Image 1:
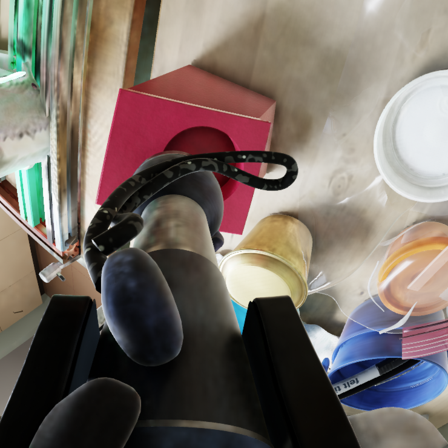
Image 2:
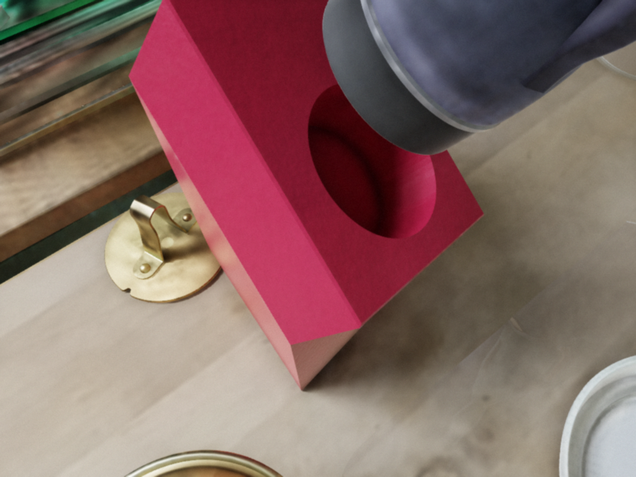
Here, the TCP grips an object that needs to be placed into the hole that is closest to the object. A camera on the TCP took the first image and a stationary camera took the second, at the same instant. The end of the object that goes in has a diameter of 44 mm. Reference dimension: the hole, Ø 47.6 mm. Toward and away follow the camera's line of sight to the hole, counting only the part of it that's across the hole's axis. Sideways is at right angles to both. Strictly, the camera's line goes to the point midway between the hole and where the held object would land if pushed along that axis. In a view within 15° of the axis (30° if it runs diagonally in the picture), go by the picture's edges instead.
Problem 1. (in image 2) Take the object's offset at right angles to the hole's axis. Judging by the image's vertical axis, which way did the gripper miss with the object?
Up
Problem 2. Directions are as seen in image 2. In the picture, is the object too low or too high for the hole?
It's too high in the picture.
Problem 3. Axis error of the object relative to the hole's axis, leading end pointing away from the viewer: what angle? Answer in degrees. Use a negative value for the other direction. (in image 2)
-1
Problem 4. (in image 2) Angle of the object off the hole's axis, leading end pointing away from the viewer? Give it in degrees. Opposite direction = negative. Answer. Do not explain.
-1
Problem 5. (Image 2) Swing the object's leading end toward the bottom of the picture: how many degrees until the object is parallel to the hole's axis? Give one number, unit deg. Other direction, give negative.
+1
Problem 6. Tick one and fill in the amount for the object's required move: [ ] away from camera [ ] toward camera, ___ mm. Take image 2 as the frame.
Away from camera, 8.2 mm
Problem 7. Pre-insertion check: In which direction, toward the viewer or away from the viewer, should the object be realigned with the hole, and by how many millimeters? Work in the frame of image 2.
Away from the viewer, 8.2 mm
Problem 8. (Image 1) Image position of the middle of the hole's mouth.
x=202, y=167
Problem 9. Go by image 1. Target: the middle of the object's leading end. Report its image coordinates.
x=173, y=191
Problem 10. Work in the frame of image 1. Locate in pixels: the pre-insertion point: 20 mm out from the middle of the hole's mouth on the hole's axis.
x=204, y=175
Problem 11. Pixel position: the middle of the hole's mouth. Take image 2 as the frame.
x=378, y=157
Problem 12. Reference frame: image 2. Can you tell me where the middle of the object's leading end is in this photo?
x=396, y=70
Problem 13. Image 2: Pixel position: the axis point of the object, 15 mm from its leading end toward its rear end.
x=448, y=28
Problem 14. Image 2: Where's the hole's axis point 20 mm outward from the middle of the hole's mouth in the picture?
x=431, y=123
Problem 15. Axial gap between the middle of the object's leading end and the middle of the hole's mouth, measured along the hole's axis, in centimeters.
2.51 cm
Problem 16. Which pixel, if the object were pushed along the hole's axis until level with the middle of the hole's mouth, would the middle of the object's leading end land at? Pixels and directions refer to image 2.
x=331, y=124
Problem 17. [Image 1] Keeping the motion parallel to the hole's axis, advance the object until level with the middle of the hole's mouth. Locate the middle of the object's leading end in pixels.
x=174, y=179
